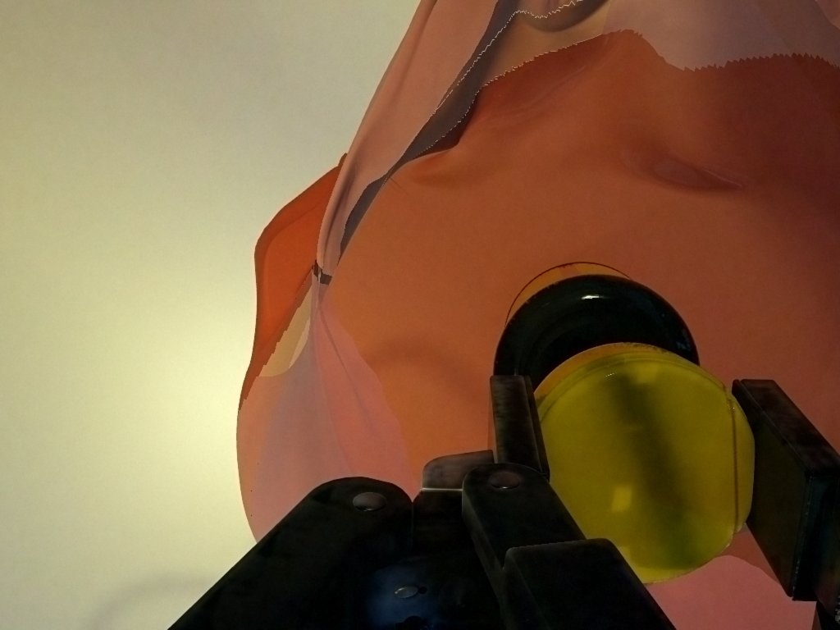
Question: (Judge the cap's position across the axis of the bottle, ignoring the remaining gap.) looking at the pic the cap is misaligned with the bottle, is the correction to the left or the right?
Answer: to the left

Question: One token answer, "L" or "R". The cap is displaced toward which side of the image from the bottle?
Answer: R

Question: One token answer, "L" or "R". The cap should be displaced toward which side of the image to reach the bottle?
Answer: L

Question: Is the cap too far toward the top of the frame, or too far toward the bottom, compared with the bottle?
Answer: Too far toward the bottom

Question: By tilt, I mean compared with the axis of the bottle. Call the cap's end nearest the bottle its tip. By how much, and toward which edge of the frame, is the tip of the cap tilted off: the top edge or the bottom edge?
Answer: 2.3° toward the top edge

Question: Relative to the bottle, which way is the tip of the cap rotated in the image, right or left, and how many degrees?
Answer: Left, 6.4 degrees
